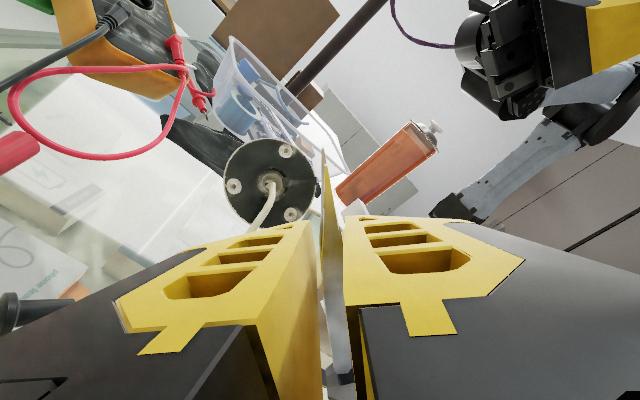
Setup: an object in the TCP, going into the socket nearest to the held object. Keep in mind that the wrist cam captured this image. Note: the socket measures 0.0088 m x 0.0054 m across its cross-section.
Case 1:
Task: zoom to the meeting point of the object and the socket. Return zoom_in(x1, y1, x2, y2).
zoom_in(280, 290, 390, 400)
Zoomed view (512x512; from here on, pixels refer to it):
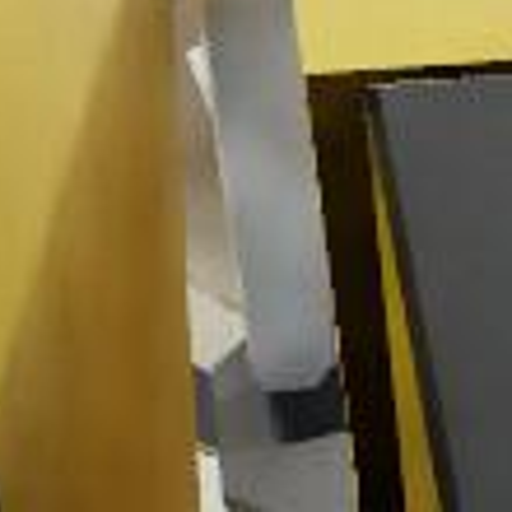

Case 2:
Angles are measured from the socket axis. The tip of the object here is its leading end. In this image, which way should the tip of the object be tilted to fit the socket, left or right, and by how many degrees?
Right, 9 degrees

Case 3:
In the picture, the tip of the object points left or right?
left

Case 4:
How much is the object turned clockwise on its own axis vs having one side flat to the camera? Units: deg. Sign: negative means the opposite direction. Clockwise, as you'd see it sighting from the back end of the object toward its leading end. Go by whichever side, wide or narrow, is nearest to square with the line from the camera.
-2

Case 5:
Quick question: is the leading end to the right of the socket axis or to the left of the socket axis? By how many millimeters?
2 mm left

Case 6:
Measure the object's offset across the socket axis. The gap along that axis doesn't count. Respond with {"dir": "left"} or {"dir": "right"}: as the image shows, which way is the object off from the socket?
{"dir": "left"}

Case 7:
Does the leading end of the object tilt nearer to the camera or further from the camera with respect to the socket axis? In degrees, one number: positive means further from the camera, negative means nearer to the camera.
8

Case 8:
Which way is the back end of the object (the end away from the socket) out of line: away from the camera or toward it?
Toward it

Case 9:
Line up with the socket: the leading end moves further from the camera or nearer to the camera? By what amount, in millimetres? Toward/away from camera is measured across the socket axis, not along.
2 mm nearer
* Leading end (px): (290, 371)
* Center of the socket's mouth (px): (322, 401)
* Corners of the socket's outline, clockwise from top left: (265, 382), (369, 356), (382, 421), (273, 448)
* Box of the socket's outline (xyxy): [265, 356, 382, 448]
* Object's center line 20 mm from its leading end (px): (275, 215)
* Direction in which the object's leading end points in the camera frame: [0.09, 0.87, 0.48]
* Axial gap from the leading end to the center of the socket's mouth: 2 mm
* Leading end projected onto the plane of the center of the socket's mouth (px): (296, 388)
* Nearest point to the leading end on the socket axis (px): (316, 385)
